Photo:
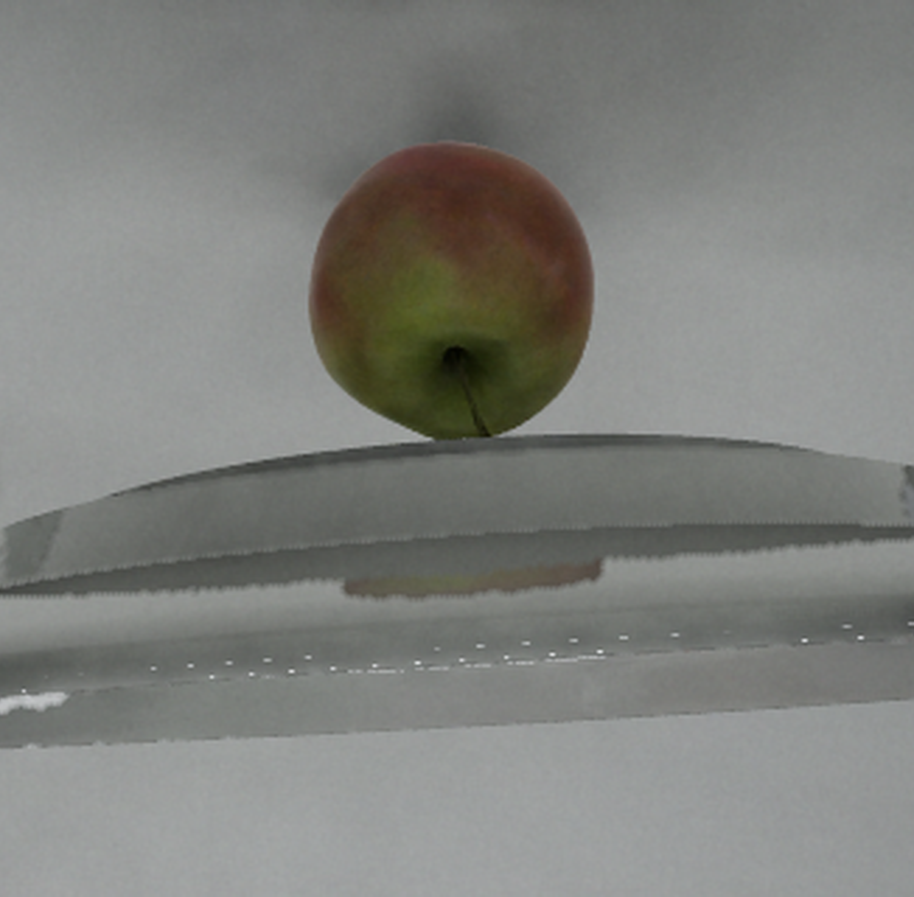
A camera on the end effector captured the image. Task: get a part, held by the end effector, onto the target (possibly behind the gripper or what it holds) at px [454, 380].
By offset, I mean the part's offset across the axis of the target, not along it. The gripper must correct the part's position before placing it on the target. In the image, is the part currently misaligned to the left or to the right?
To the left

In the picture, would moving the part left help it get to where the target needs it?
No

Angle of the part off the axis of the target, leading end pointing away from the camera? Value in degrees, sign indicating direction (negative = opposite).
-30

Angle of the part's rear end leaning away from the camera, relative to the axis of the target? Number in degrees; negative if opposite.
30

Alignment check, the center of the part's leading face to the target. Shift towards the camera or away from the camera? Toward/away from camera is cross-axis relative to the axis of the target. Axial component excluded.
away

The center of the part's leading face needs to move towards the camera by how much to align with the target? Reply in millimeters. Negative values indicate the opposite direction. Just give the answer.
-22
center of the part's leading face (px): (452, 534)
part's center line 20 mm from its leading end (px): (461, 650)
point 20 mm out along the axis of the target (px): (459, 445)
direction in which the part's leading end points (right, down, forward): [-0.05, -0.97, 0.24]
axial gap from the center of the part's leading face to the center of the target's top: 62 mm
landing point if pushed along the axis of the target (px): (435, 304)
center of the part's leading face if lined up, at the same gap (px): (473, 608)
